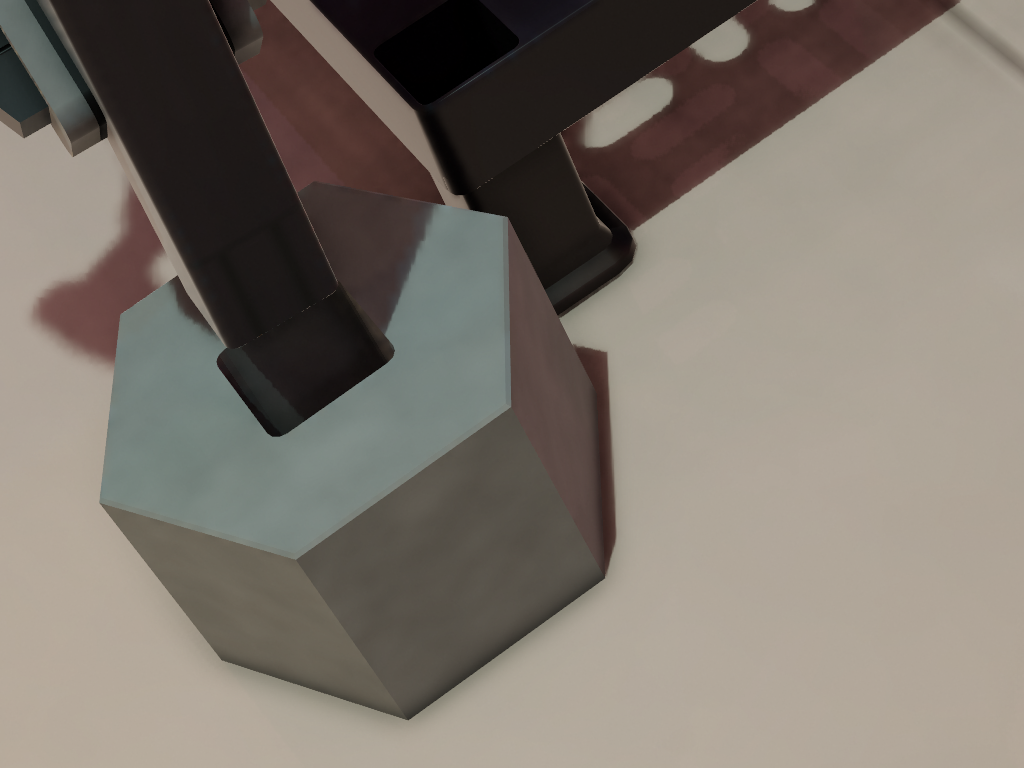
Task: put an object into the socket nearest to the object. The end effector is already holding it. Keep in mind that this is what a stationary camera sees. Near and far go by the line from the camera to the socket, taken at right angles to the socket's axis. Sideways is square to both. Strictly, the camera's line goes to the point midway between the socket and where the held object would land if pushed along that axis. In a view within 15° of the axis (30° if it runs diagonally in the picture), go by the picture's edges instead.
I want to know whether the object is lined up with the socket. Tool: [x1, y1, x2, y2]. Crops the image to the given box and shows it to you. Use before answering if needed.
[30, 0, 600, 570]
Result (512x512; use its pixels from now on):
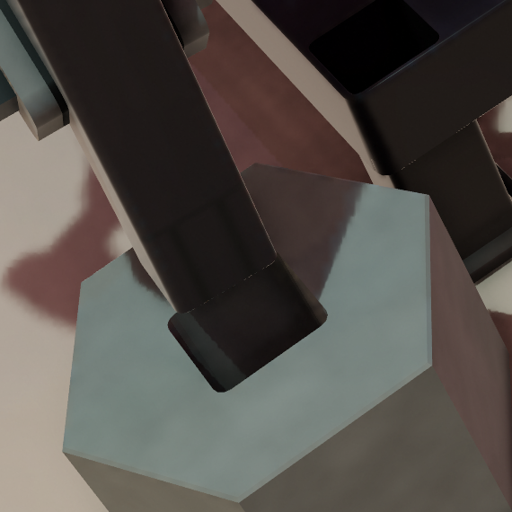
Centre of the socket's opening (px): [246, 319]
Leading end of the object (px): [208, 259]
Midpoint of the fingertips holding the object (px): [101, 49]
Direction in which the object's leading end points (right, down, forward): [0.28, 0.68, 0.67]
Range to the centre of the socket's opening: 44.2 cm
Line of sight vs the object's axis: 52°
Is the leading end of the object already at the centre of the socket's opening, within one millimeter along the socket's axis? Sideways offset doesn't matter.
No
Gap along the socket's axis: 0.0183 m
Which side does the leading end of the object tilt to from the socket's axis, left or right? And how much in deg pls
5° left
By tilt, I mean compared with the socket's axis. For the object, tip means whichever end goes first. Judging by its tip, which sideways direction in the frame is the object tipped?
Left
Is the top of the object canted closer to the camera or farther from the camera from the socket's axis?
Farther
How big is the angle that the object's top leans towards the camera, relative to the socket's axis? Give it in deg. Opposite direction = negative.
-3
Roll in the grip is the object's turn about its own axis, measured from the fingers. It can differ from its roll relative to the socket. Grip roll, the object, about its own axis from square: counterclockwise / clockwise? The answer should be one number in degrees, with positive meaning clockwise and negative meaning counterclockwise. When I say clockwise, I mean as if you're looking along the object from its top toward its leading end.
0
